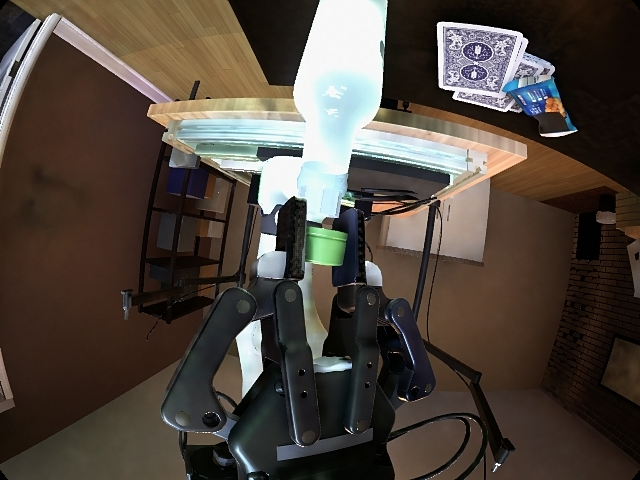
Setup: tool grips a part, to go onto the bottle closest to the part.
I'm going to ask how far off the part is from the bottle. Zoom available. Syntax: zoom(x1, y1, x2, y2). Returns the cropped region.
zoom(240, 180, 340, 280)
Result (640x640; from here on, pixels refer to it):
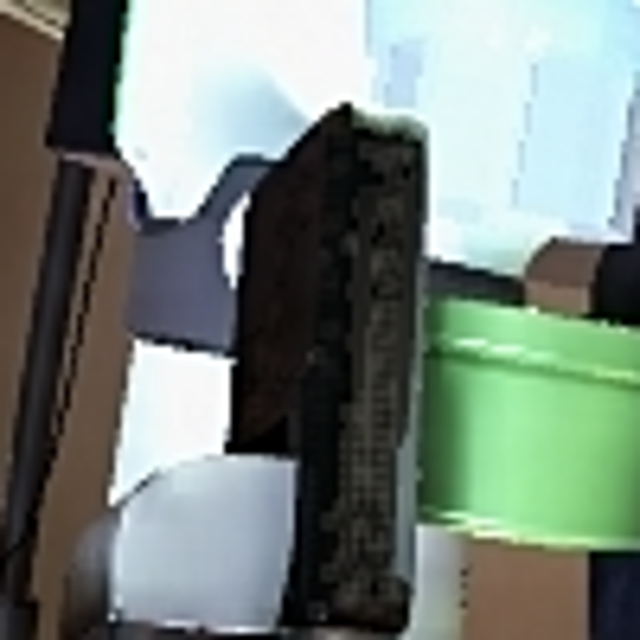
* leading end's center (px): (513, 315)
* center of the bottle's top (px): (492, 217)
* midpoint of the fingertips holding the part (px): (514, 190)
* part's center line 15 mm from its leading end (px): (481, 508)
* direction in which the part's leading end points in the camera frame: [0.16, -0.99, 0.00]
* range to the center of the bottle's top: 13.7 cm
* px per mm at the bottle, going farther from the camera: 1.1
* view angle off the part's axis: 88°
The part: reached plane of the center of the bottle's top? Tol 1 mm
no
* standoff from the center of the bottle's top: 7 mm
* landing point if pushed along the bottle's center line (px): (529, 219)
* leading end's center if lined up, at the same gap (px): (476, 310)
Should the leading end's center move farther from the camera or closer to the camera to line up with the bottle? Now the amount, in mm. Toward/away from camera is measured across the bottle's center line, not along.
Unclear from this view: probably between 10 mm closer and 15 mm farther. I'd look again from closer, or from another side.
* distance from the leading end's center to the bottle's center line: 4 mm
